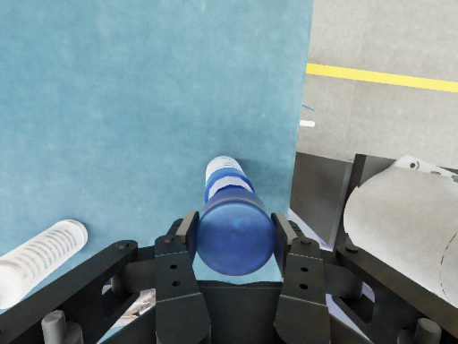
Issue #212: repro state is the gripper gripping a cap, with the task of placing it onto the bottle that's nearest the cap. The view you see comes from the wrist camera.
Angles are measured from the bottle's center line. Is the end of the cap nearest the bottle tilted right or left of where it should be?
right

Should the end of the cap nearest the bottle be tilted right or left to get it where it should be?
left

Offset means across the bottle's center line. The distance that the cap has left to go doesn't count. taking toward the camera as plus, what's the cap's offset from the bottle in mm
-3.3 mm
